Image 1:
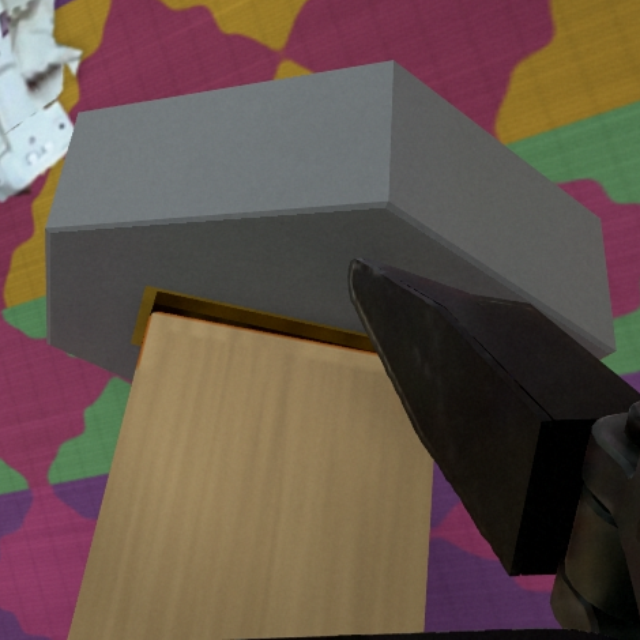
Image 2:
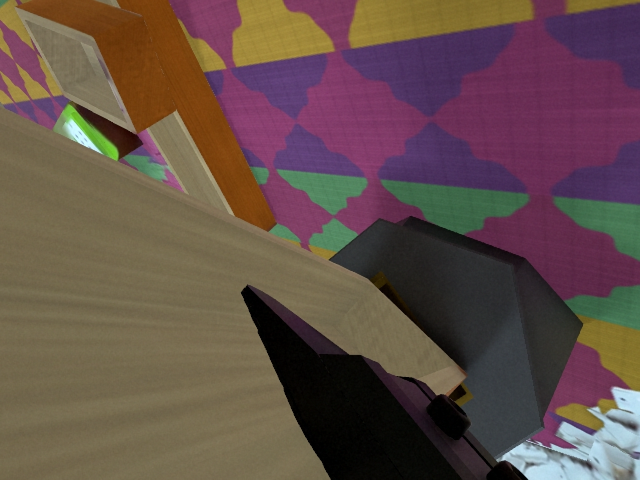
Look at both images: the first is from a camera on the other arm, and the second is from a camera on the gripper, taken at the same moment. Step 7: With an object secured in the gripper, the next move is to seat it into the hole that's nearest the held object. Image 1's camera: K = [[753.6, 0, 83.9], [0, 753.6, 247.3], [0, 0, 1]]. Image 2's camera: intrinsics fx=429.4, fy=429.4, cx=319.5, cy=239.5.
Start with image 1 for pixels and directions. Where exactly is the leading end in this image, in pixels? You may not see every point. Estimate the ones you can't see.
[282, 362]

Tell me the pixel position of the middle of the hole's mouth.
[278, 348]

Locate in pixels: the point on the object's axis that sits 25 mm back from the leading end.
[268, 445]

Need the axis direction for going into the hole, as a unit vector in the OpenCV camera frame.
[0.22, -0.86, 0.47]

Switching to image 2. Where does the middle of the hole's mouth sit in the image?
[393, 351]

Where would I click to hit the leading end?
[390, 348]

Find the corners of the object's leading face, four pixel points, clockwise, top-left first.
[367, 278], [468, 374], [417, 427], [324, 325]

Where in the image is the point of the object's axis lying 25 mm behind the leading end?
[379, 348]

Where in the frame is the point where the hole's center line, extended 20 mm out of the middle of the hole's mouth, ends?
[382, 351]

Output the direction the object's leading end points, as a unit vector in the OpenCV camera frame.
[0.39, 0.22, 0.89]

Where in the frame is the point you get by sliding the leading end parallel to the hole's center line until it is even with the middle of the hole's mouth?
[392, 348]

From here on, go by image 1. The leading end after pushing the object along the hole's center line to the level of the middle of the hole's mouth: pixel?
[283, 350]

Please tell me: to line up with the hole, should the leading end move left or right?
Left

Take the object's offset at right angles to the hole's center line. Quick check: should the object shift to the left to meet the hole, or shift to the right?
It should shift to the left.

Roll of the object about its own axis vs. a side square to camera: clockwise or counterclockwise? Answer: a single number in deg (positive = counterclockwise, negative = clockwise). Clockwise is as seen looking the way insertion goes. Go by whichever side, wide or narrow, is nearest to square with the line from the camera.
-1.6

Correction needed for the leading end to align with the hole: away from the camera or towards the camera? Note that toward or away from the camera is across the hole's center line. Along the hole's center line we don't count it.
Towards

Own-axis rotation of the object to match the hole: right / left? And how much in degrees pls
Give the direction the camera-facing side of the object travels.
10.3° right

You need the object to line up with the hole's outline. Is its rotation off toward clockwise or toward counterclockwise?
It's off toward counterclockwise.

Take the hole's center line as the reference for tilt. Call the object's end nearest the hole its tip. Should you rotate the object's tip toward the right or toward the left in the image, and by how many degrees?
Toward the left, 2.8°

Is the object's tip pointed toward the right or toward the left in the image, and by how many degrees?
Toward the right, 2.8°
